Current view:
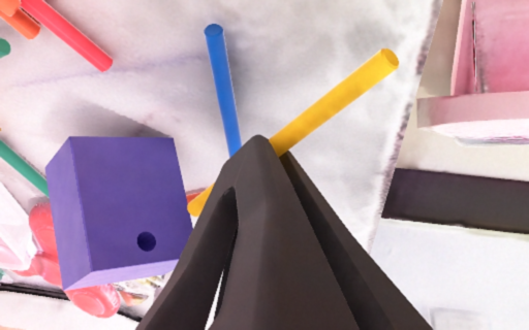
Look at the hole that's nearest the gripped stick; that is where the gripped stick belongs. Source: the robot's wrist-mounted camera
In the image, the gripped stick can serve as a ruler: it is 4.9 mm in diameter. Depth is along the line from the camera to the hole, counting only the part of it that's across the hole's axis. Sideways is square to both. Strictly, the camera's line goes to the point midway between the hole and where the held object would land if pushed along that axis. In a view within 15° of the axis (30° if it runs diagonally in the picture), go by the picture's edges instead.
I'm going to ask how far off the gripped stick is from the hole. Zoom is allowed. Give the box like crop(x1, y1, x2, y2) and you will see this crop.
crop(100, 180, 230, 310)
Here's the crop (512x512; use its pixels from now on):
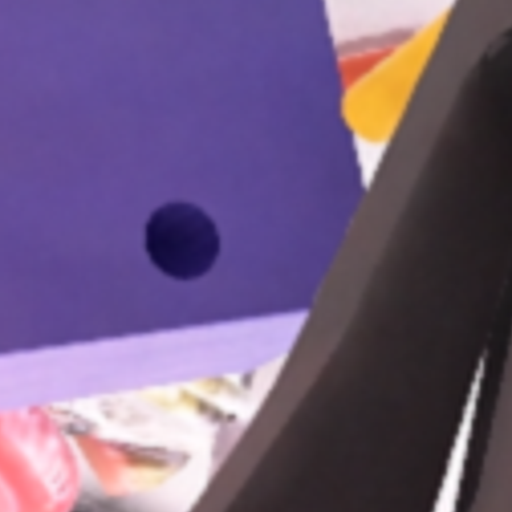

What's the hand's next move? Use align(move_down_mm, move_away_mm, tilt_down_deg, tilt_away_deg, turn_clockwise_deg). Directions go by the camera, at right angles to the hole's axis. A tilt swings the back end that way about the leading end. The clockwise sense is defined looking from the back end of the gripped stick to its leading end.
align(0.3, -7.5, 3, -4, 0)

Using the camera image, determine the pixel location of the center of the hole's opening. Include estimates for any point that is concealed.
[182, 240]

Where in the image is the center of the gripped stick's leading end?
[369, 115]

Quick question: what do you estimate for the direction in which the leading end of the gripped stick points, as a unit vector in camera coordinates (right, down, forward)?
[-0.59, 0.44, 0.68]

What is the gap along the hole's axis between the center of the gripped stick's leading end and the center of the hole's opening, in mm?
18.6 mm

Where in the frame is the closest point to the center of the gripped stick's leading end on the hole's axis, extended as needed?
[295, 167]
